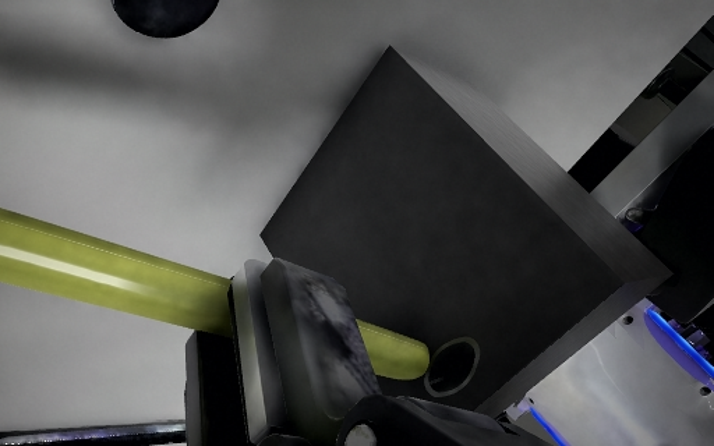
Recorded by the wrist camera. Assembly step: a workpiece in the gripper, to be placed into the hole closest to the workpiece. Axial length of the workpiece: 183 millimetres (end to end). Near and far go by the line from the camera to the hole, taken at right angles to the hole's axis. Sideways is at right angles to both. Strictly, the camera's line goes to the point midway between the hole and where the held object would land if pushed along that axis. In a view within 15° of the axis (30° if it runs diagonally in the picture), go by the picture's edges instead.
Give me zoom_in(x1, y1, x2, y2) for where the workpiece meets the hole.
zoom_in(340, 260, 510, 430)
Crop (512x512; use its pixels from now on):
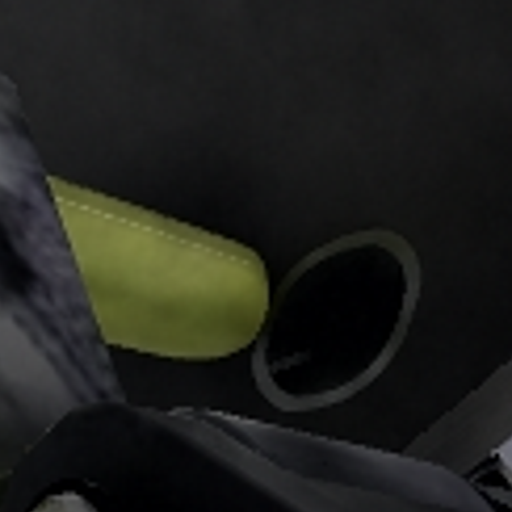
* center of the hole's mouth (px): (333, 321)
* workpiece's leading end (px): (237, 310)
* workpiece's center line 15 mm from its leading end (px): (106, 273)
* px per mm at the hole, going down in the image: 12.7
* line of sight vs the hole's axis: 33.0°
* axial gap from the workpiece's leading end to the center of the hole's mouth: 2.0 mm
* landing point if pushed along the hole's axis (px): (251, 306)
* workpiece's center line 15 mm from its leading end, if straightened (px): (129, 342)
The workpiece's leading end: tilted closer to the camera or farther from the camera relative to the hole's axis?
closer
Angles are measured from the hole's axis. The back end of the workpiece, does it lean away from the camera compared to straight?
Yes
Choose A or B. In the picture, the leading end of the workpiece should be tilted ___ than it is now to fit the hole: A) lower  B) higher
B
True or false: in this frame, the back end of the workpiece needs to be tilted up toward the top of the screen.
False
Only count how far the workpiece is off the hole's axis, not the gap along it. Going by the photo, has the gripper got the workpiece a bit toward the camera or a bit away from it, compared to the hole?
A bit away from the camera, 7.5 mm.
